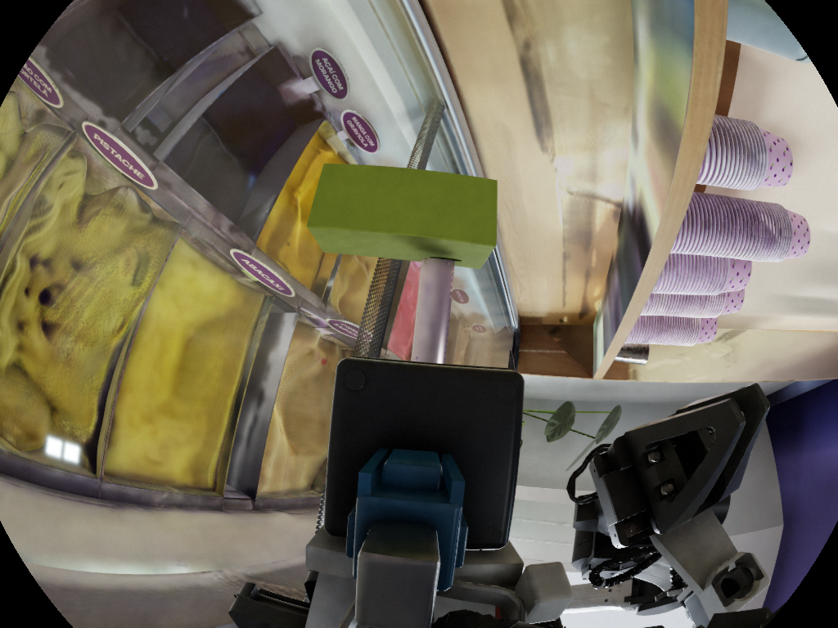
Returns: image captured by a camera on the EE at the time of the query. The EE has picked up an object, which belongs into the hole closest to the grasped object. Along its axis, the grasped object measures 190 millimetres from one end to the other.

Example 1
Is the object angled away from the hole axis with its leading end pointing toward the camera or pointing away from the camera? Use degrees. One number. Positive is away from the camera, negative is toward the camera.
-5

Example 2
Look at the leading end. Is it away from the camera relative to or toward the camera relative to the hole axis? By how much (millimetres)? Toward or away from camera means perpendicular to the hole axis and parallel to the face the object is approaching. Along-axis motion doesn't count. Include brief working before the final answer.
Leading end at [438, 259], hole at [445, 259]
Gap along the axis ≈ 3.1 mm
Pushed straight in, it lands at [438, 253]
Its miss has a component of 4.7 px toward the camera
Scale that way ≈ 0.73 px/mm
Offset = 4.7 / 0.73 = 6.4 mm
Final answer: Toward, 6.4 mm
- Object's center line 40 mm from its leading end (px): [430, 340]
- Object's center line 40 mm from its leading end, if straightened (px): [430, 340]
